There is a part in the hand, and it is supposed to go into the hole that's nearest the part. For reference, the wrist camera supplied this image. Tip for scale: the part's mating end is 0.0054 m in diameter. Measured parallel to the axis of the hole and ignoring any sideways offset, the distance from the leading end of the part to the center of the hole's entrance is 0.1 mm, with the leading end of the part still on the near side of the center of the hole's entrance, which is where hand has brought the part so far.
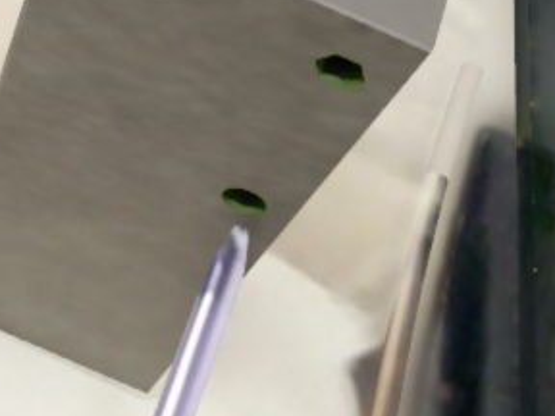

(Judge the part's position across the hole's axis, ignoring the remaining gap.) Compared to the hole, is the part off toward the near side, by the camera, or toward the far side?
Toward the far side, 8 mm.
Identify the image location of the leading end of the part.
(241, 229)
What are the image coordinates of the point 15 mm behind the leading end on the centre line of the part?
(210, 316)
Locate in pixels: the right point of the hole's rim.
(266, 209)
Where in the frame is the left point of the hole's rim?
(222, 193)
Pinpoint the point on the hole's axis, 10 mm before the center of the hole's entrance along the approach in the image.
(223, 260)
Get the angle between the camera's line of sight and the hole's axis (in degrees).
61
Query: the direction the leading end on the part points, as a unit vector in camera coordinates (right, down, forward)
[0.33, -0.78, 0.53]
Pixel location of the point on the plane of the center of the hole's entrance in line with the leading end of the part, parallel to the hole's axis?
(241, 228)
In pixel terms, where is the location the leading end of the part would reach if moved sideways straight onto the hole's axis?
(244, 201)
